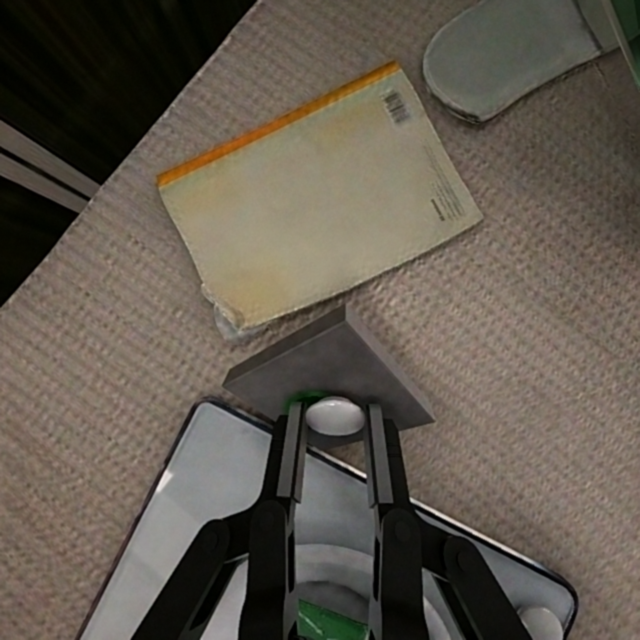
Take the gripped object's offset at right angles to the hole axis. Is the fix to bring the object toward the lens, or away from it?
Away from the lens, 11.5 mm.
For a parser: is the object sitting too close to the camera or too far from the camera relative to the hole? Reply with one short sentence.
It is too close to the camera.
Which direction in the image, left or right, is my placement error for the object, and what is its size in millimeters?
Right, 8.5 mm
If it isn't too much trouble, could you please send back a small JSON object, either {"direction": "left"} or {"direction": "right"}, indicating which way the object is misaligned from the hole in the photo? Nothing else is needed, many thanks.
{"direction": "right"}
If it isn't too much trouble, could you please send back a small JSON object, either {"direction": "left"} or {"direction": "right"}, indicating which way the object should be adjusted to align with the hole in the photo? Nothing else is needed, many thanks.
{"direction": "left"}
